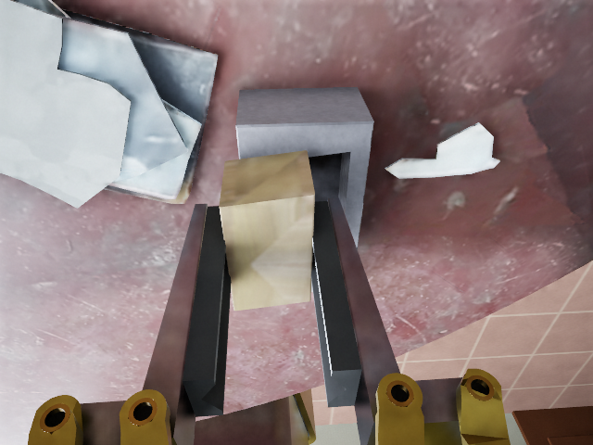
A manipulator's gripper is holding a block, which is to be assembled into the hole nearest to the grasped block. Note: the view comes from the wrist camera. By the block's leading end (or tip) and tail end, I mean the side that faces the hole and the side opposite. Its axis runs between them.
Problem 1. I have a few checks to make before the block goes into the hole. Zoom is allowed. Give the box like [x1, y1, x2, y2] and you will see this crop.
[90, 60, 360, 330]
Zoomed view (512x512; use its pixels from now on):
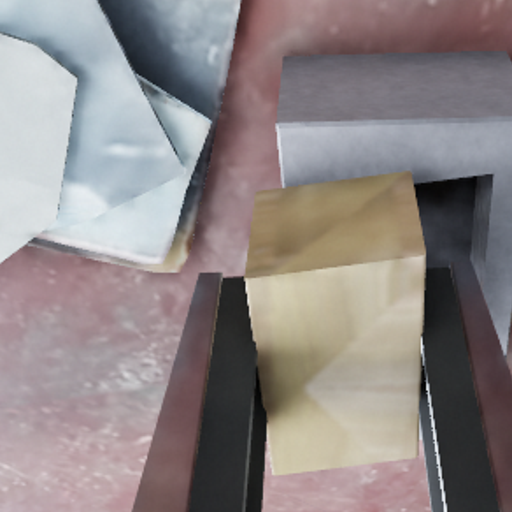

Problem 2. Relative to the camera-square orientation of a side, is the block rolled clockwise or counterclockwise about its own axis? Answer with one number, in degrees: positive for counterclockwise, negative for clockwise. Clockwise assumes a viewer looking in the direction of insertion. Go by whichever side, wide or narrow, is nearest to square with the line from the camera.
1

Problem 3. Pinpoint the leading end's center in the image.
(338, 285)

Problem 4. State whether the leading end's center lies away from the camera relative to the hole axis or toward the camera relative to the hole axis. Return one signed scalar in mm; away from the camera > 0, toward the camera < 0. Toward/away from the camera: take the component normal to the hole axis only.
-3.6

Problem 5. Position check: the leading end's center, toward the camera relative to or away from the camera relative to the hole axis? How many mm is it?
Toward, 3.6 mm

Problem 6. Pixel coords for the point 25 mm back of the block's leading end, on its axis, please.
(340, 365)

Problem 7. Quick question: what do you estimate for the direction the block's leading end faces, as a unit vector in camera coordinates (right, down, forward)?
[-0.07, -0.63, 0.78]

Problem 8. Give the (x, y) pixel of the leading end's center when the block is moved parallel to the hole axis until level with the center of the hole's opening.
(338, 280)

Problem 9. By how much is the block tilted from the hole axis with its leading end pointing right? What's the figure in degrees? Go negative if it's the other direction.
0

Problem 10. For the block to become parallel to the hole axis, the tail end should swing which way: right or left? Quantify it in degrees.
0°

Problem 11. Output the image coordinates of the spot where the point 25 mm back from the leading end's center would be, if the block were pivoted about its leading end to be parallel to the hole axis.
(340, 365)

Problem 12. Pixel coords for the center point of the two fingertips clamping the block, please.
(339, 312)

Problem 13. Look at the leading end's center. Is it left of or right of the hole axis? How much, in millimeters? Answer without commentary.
Left, 15.6 mm

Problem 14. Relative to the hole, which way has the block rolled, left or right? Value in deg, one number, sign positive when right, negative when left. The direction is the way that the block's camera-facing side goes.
0
